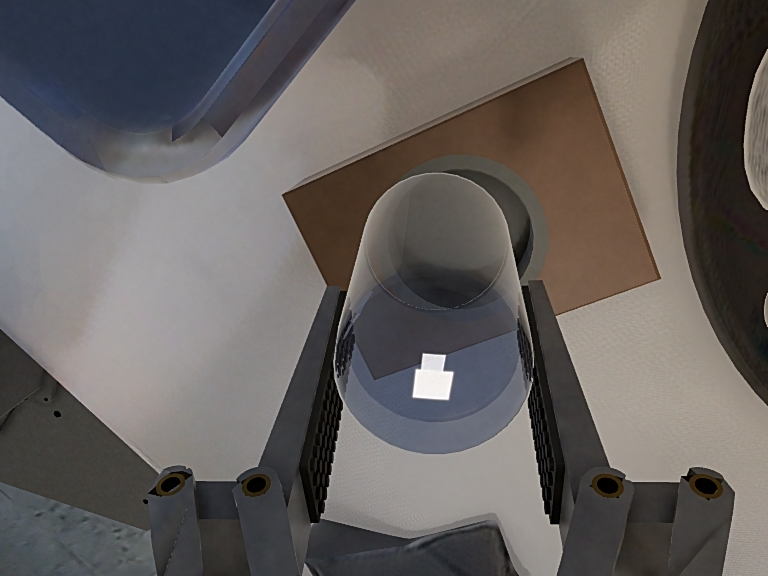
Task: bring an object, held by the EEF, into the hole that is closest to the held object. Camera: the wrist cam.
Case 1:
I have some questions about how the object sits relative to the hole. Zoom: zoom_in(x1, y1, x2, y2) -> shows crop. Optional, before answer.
zoom_in(250, 80, 630, 460)
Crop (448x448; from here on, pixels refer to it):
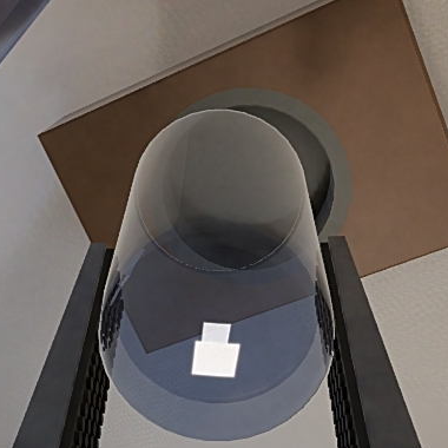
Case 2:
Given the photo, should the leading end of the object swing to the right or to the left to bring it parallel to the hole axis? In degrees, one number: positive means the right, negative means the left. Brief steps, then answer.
Leading end at (218, 193)
50 mm back along its center line: (217, 239)
If it were straight, that would be at (208, 238)
The difference has a component of 9.8 px to the right
At about 3.27 px/mm, that's 9.8 / 3.27 = 3.0 mm
Its tail end leans asin(3.0 / 50) = 3° that way, so its leading end points to the left
=> +3
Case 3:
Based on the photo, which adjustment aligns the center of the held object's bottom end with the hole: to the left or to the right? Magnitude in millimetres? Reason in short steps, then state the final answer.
Leading end at (218, 193), hole at (247, 190)
Gap along the axis ≈ 7.5 mm
Pushed straight in, it lands at (220, 188)
Its miss has a component of 26.8 px to the left
Scale that way ≈ 2.67 px/mm
Offset = 26.8 / 2.67 = 10.0 mm
=> 10.0 mm right
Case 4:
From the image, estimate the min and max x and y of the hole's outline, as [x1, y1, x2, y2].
[162, 105, 334, 270]
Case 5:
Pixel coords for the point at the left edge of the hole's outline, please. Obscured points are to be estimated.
(163, 175)
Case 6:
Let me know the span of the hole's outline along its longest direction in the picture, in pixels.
172
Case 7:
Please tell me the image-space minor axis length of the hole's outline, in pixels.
164
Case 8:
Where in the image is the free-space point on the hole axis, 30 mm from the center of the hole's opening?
(244, 214)
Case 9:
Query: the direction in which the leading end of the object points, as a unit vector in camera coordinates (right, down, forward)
[0.08, -0.34, 0.94]
